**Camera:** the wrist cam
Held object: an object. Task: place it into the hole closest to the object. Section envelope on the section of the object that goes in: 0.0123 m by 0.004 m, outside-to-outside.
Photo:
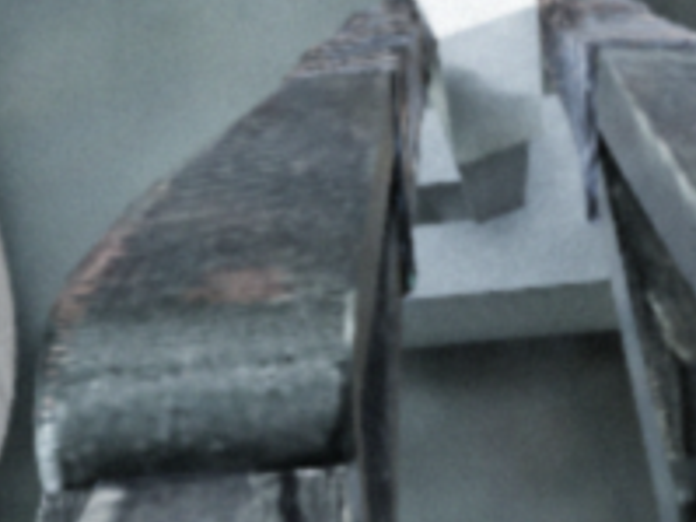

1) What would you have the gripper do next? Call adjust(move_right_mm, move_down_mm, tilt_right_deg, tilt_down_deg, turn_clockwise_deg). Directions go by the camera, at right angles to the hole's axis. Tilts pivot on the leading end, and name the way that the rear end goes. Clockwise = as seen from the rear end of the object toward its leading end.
adjust(-8.0, -1.6, -7, 8, 18)
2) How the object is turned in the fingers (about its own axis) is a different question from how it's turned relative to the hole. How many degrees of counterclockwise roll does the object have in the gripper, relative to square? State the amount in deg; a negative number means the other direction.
+16
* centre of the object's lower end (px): [496, 205]
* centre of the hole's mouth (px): [450, 201]
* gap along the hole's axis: 2 mm
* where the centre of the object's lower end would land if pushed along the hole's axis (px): [499, 208]
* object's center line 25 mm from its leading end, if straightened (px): [466, 161]
